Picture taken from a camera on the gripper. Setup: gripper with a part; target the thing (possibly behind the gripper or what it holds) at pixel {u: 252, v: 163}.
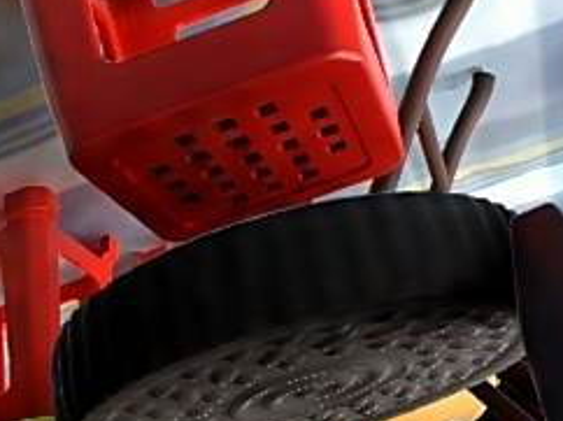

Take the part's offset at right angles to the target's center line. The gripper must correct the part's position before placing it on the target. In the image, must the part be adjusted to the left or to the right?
To the left
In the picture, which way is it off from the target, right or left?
right
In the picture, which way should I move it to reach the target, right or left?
left
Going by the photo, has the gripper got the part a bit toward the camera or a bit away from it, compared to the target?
A bit away from the camera, 5.3 mm.
